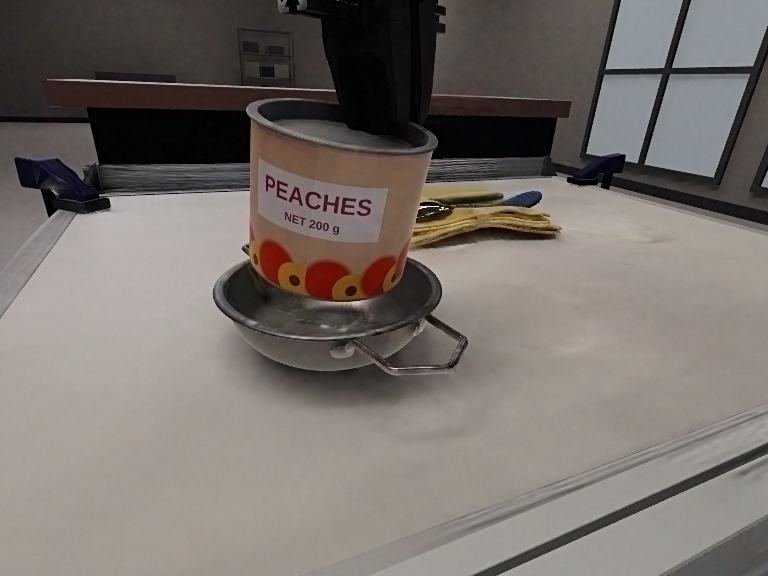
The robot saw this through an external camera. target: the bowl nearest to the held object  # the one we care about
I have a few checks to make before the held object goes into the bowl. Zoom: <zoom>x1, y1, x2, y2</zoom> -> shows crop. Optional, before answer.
<zoom>110, 50, 530, 470</zoom>
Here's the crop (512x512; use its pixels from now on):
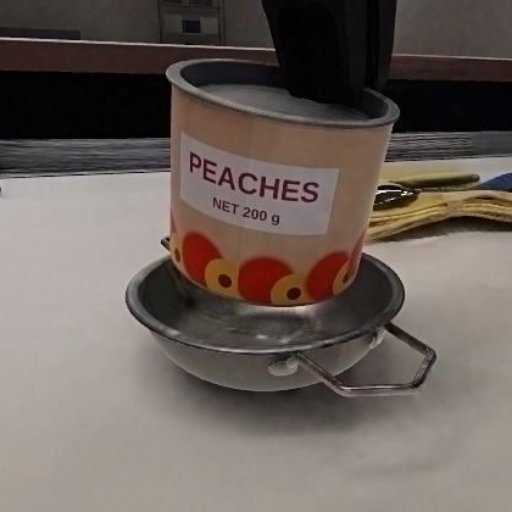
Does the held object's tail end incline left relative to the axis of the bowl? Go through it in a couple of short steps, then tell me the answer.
Bottom at (266, 253)
50 mm back along its center line: (286, 105)
If it were straight, that would be at (264, 99)
The difference has a component of 20.8 px right
At about 3.37 px/mm, that's 20.8 / 3.37 = 6.2 mm
Its tail end leans asin(6.2 / 50) = 7° that way, so its bottom points left
Answer: no
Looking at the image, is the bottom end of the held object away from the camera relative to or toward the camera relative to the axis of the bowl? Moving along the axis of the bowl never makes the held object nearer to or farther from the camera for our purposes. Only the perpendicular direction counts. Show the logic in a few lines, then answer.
Bottom at (266, 253), bowl at (269, 280)
Gap along the axis ≈ 13.3 mm
Pushed straight in, it lands at (267, 288)
Its miss has a component of 8.0 px toward the camera
Scale that way ≈ 1.14 px/mm
Offset = 8.0 / 1.14 = 7.0 mm
Answer: toward
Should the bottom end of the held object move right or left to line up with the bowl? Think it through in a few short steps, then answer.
Bottom at (266, 253), bowl at (269, 280)
Gap along the axis ≈ 13.3 mm
Pushed straight in, it lands at (267, 288)
Its miss has a component of 2.4 px left
Scale that way ≈ 2.8 px/mm
Offset = 2.4 / 2.8 = 0.9 mm
Answer: right
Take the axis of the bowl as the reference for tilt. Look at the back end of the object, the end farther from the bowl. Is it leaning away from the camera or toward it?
Toward it
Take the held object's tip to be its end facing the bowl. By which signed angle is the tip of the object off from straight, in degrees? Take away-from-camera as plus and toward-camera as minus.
+9°
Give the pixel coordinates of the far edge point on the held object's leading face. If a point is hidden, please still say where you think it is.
(268, 212)
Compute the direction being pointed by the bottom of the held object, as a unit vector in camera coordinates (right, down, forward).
[-0.18, 0.83, 0.53]
